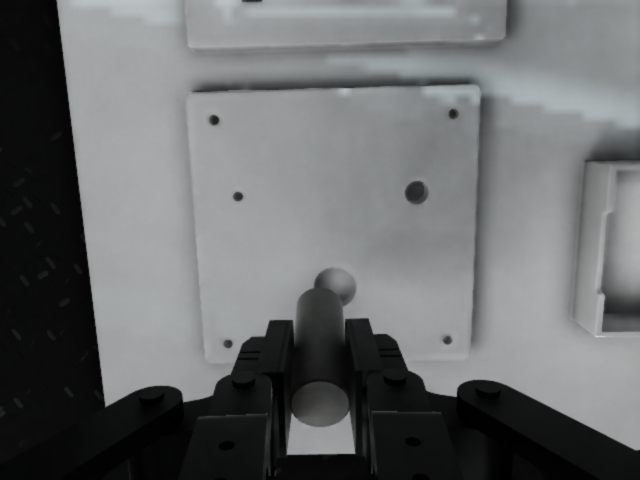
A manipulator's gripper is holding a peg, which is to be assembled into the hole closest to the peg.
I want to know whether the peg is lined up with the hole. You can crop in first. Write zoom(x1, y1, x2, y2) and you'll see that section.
zoom(190, 200, 430, 440)
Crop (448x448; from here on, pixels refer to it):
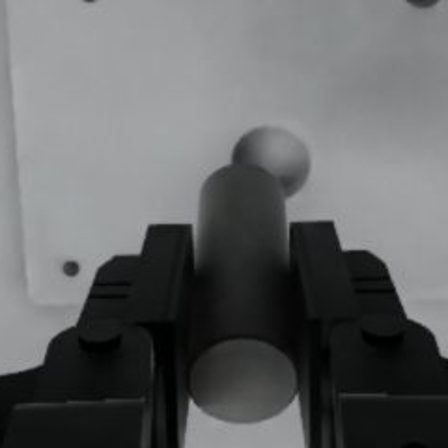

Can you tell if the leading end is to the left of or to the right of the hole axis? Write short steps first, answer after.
Leading end at [241, 200], hole at [271, 163]
Gap along the axis ≈ 29.2 mm
Pushed straight in, it lands at [243, 154]
Its miss has a component of 27.2 px to the left
Scale that way ≈ 4.63 px/mm
Offset = 27.2 / 4.63 = 5.9 mm
=> Left

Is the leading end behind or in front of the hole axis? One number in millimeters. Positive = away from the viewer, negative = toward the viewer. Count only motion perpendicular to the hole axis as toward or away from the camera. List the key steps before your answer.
Leading end at [241, 200], hole at [271, 163]
Gap along the axis ≈ 29.2 mm
Pushed straight in, it lands at [243, 154]
Its miss has a component of 8.7 px toward the viewer
Scale that way ≈ 4.45 px/mm
Offset = 8.7 / 4.45 = 2.0 mm
=> -2.0

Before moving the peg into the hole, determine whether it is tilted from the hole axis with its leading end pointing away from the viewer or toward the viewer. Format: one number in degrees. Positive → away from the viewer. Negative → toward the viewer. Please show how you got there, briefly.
Leading end at [241, 200]
30 mm back along its center line: [242, 297]
If it were straight, that would be at [238, 263]
The difference has a component of 35.6 px away from the viewer
At about 5.92 px/mm, that's 35.6 / 5.92 = 6.0 mm
Its rear end leans asin(6.0 / 30) = 12° that way, so its leading end points toward the viewer
=> -12

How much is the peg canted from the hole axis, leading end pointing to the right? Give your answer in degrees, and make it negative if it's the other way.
-1

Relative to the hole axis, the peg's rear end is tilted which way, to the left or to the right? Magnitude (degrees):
1 degree right

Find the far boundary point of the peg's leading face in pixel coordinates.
[241, 236]
